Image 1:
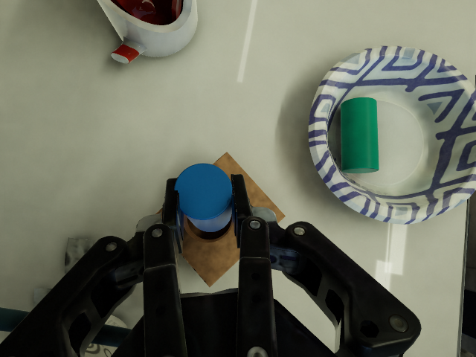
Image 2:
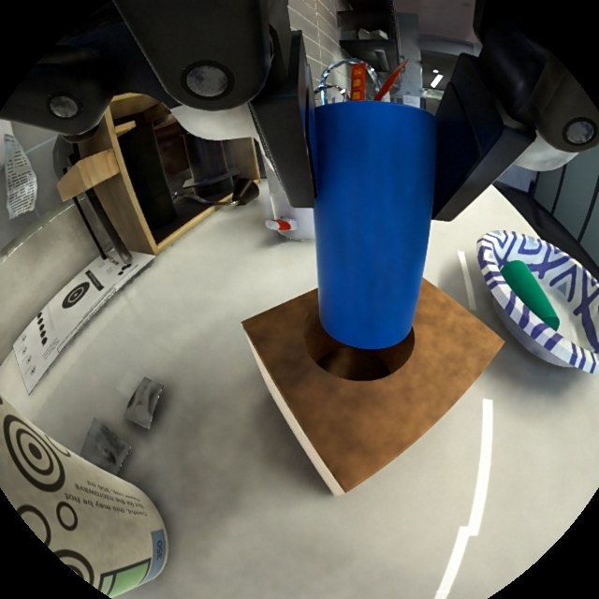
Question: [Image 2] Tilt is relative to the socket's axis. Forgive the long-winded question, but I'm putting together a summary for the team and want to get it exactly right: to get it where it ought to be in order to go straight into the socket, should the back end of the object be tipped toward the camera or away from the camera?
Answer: Toward
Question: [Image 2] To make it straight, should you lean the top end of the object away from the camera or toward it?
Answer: toward
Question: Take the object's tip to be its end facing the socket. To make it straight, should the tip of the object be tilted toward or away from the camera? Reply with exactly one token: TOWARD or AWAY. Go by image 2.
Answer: AWAY
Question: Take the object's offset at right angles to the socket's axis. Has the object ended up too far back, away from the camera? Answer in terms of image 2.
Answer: Yes
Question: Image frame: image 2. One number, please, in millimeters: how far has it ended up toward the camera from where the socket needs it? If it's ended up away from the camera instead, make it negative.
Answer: -4.1 mm
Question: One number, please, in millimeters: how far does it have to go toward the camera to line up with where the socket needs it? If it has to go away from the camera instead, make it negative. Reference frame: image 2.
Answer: +4.1 mm
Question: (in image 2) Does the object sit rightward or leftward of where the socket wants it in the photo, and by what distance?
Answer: Rightward, 1.4 mm
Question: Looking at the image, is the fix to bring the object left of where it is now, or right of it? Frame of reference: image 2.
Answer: The fix is to bring it left.
